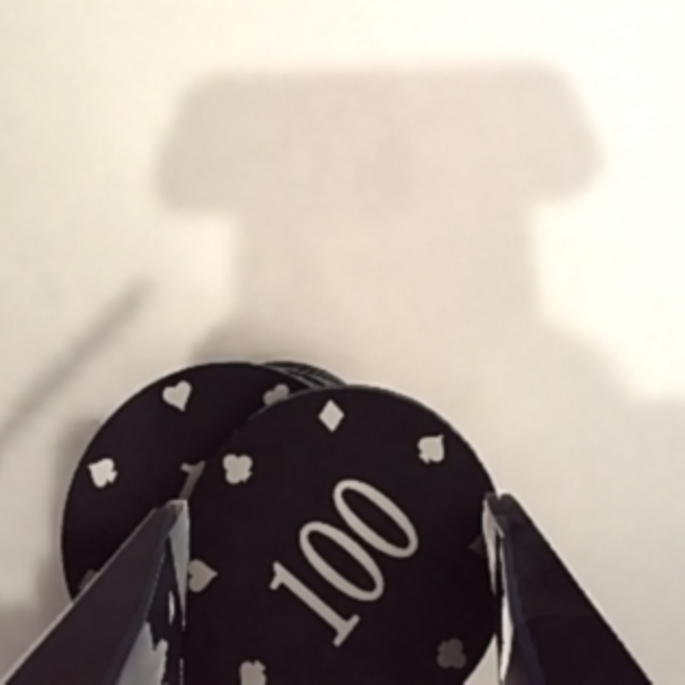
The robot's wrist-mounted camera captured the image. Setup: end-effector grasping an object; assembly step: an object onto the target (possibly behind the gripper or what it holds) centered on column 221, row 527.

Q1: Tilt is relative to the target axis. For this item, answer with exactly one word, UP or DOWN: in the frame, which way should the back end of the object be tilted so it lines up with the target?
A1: UP
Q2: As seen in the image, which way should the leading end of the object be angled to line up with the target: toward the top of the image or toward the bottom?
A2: bottom
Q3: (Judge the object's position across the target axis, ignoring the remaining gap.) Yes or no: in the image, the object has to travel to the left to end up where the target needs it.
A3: Yes
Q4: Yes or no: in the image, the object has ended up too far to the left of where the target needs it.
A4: No
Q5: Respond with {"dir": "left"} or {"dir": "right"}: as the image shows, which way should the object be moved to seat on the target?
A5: {"dir": "left"}
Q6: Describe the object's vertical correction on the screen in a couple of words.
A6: Move it up
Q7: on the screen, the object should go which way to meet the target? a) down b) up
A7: b
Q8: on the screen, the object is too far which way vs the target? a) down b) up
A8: a
